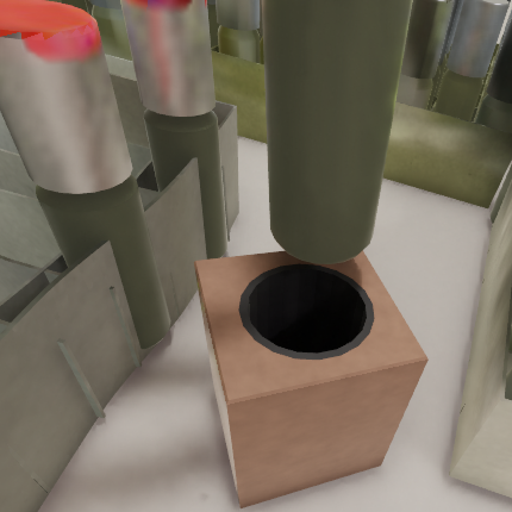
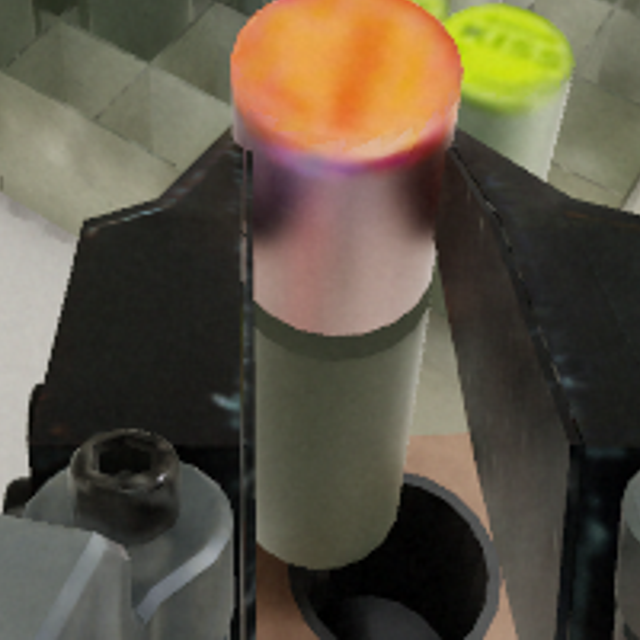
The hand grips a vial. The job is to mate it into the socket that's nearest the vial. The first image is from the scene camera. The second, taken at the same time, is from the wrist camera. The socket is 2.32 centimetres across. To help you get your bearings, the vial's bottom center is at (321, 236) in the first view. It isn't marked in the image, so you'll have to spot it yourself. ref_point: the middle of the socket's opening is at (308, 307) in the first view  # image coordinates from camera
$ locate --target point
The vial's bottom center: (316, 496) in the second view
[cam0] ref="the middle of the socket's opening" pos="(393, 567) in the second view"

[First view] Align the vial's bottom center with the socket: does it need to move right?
No

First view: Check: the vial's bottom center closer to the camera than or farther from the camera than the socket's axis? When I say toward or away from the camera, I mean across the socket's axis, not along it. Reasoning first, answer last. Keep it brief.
The first view: bottom at (321, 236), socket at (308, 307)
The second view: bottom at (316, 496), socket at (393, 567)
Let g be the gap along the axis, d the offset away from the first view's camera, and s the offset to the right in the first view
s ≈ 1.2 mm
In the first view it looks 14.1 mm out along the axis: 0.71 g + 0.7 d - 0.01 s = 14.1
In the second view it looks -10.8 mm across the axis (right is positive): -1.0 d + 0.04 s = -10.8
Solving: g = 9.2 mm, d = 10.8 mm
So: Farther

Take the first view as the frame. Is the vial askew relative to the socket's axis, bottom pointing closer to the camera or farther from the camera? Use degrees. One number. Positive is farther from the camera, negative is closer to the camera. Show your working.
If it were straight, the vial would be seen about 55° from end-on
It's seen about 56° from end-on
Its top leans 56 - 55 = 1° farther from the camera, so its bottom points closer to the camera
So: -1

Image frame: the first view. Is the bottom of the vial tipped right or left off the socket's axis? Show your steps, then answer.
Bottom at (321, 236)
30 mm back along its center line: (333, 63)
If it were straight, that would be at (340, 65)
The difference has a component of 7.8 px left
At about 6.87 px/mm, that's 7.8 / 6.87 = 1.1 mm
Its top leans asin(1.1 / 30) = 2° that way, so its bottom points right
So: Right
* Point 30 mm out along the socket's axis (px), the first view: (322, 160)
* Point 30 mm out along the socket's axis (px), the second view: (419, 439)
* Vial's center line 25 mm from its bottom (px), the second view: (324, 388)
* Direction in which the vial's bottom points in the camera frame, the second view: [0.01, 0.72, 0.69]
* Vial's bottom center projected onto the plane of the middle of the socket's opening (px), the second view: (312, 532)
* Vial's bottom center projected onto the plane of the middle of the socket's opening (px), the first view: (317, 272)
